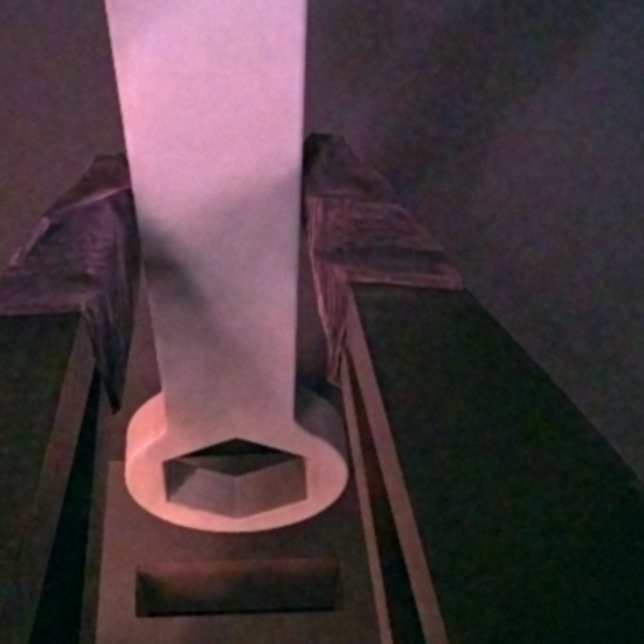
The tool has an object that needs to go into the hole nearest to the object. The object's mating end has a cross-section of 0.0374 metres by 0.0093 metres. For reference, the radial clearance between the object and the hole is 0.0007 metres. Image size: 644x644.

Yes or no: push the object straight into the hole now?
No. Move the object 1 mm left and 10 mm closer to the camera. Then slide it straight in.
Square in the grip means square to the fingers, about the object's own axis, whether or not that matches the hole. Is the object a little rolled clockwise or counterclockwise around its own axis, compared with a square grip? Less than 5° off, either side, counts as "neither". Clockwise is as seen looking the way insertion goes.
neither
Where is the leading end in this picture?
(238, 510)
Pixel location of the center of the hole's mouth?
(238, 587)
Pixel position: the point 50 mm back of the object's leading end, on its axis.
(229, 350)
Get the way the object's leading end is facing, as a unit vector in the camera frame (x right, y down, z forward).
[0.06, 0.61, 0.79]
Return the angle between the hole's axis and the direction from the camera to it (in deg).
24°
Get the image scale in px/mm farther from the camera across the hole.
5.0
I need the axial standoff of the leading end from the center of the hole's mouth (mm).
12 mm
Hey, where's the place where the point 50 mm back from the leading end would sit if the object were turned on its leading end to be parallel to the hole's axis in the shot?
(229, 351)
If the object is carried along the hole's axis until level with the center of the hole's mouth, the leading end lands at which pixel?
(240, 539)
